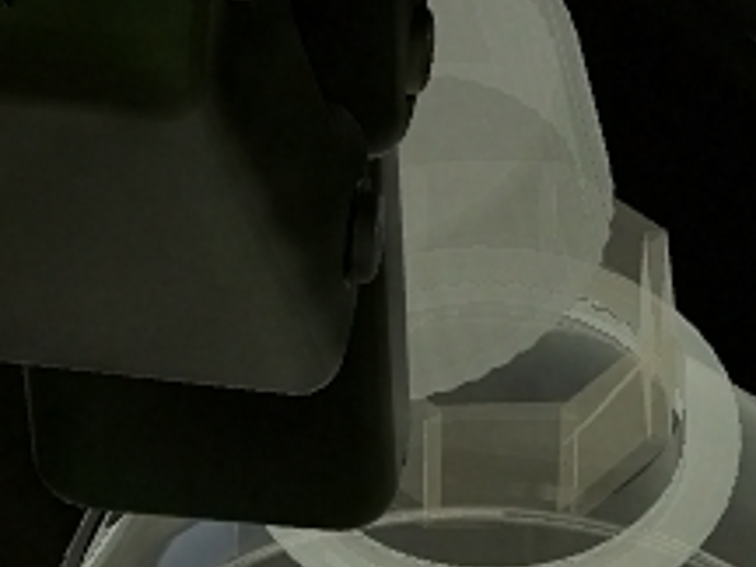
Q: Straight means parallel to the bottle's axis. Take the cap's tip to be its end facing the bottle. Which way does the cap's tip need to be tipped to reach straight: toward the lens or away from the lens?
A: Toward the lens, by 3°.
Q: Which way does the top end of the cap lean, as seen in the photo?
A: Left
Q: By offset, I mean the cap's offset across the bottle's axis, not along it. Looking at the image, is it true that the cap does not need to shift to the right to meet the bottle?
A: No
